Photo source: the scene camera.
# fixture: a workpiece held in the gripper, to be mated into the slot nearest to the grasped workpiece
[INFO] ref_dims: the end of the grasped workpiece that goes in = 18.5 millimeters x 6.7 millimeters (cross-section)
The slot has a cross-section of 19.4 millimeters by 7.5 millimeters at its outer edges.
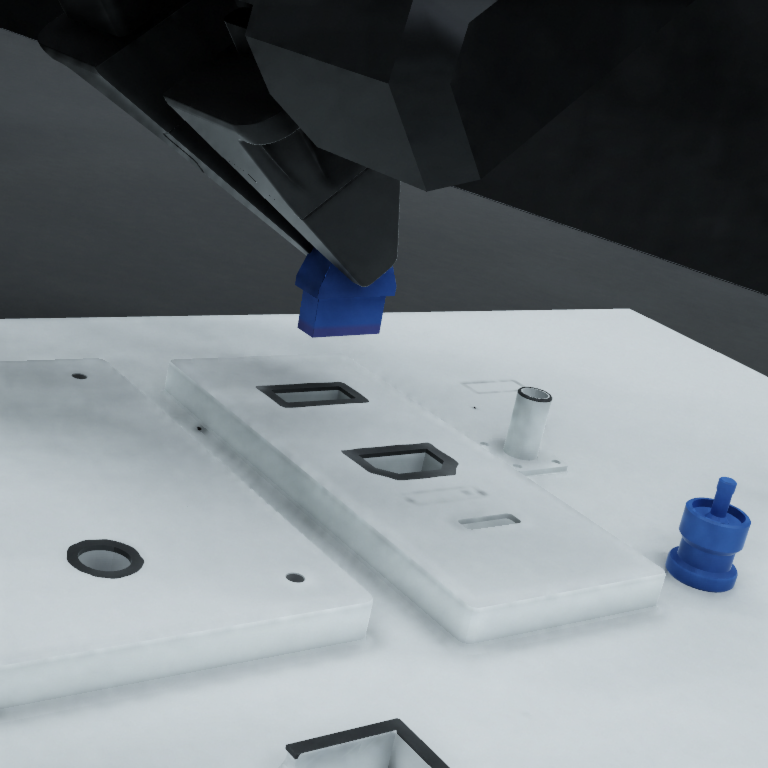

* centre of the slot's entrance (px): [313, 394]
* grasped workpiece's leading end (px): [338, 330]
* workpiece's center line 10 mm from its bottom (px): [345, 289]
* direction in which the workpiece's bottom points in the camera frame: [-0.17, 0.92, 0.35]
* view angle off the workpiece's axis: 71.6 degrees
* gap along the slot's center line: 16.0 mm
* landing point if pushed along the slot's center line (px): [325, 395]

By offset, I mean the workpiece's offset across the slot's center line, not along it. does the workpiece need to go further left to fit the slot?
yes

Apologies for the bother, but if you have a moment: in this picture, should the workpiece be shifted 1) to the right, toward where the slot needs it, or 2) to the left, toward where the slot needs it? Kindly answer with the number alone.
2

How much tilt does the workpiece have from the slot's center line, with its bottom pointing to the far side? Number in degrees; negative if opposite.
1.0

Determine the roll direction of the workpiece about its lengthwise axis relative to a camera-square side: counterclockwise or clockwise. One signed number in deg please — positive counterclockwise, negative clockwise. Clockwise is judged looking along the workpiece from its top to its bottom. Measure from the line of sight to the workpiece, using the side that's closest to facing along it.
35.9

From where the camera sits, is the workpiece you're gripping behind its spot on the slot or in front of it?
Behind
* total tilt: 2.0 degrees
